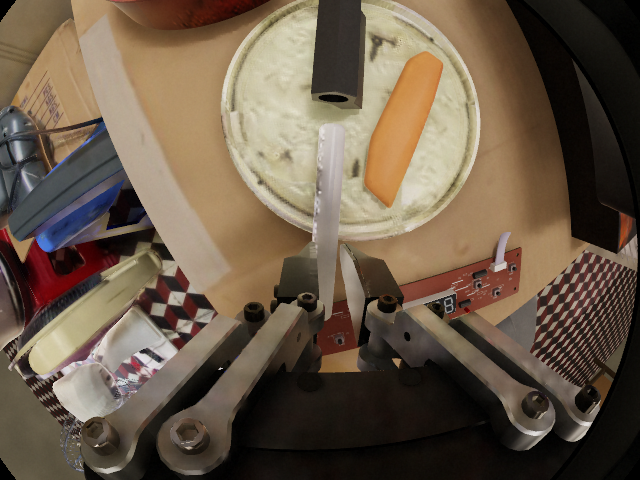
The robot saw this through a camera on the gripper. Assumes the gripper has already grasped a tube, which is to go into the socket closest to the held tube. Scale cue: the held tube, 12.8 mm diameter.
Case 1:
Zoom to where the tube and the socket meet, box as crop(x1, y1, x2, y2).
crop(230, 80, 390, 240)
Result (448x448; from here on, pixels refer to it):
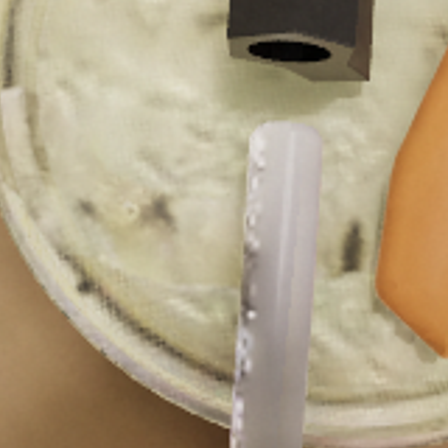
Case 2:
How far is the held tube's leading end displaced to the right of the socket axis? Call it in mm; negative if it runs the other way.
1
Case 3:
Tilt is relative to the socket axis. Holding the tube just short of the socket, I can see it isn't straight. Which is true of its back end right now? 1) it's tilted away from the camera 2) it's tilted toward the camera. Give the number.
2
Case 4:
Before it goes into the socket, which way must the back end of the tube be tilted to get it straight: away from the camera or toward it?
The back end must be tilted 4.3° away from the camera.
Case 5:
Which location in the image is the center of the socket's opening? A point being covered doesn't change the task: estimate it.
x=289, y=52
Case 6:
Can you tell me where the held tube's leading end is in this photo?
x=287, y=128
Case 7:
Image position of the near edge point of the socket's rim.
x=290, y=40
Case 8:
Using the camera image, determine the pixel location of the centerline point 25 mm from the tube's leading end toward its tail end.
x=278, y=267
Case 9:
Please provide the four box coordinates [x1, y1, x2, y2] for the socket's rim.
[246, 40, 331, 62]
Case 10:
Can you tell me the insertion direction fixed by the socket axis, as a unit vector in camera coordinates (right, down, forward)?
[0.07, -0.96, -0.26]
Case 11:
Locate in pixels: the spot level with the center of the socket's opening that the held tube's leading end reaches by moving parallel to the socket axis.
x=292, y=60
